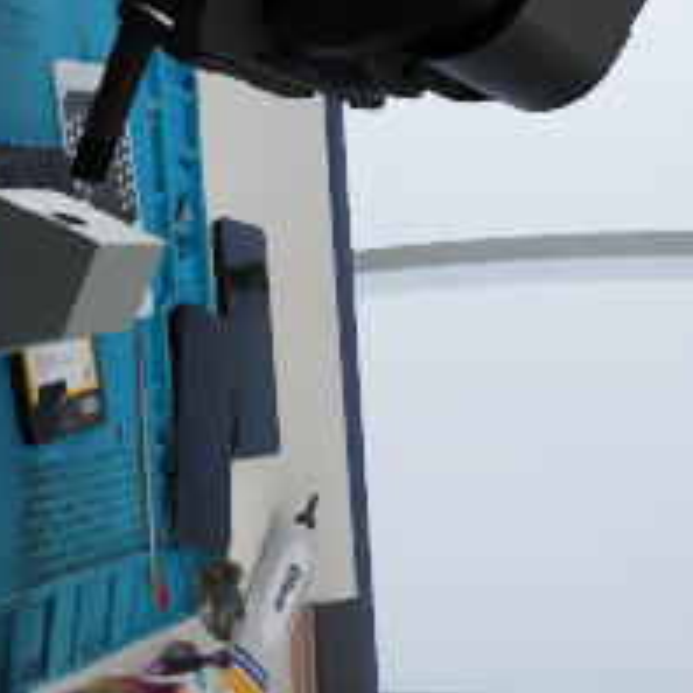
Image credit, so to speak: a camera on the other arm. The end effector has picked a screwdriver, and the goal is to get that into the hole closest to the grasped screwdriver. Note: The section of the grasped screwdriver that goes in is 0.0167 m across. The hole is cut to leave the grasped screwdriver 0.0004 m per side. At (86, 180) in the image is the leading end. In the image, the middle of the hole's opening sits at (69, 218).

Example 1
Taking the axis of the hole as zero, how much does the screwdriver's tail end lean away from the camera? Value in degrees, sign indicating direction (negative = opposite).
5
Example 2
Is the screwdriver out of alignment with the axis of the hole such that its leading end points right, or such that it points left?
Right
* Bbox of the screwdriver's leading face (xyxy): [67, 175, 104, 184]
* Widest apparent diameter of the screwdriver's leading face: 38 px
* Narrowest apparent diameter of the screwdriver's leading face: 3 px
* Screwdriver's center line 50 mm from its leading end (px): (123, 74)
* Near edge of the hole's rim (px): (68, 222)
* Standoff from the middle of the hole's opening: 19.1 mm
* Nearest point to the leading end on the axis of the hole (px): (85, 179)
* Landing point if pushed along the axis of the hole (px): (70, 219)
